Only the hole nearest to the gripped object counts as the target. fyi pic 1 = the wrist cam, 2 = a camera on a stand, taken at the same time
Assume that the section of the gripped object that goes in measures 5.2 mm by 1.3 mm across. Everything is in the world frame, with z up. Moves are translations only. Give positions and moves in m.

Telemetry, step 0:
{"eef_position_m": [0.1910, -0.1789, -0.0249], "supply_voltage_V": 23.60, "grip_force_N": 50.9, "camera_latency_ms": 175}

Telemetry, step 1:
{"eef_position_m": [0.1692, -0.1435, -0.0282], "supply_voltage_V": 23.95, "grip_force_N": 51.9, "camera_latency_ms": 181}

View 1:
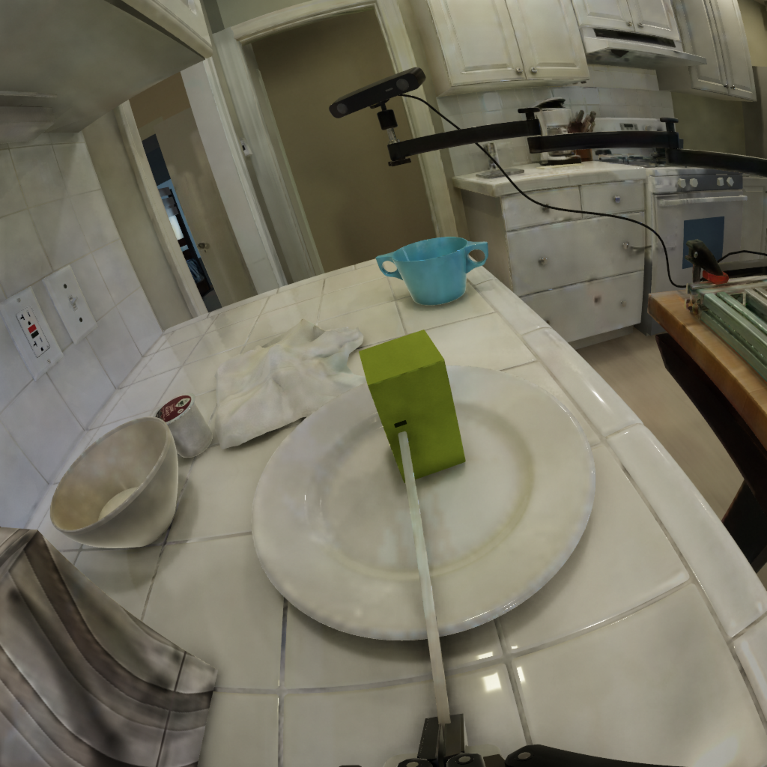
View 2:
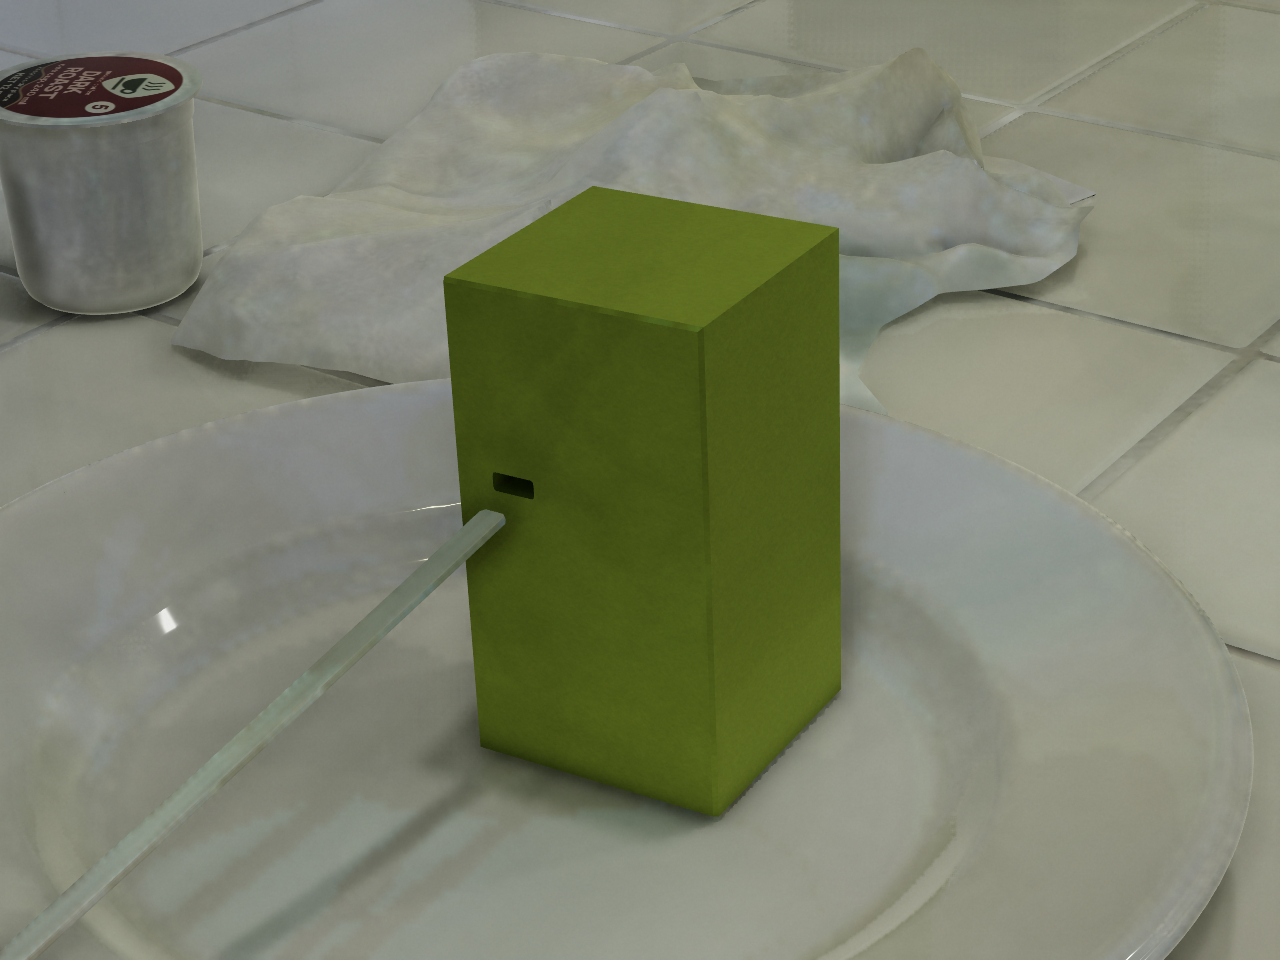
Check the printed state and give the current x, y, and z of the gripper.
[0.1692, -0.1435, -0.0282]
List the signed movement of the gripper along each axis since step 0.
[-0.0218, 0.0354, -0.0033]
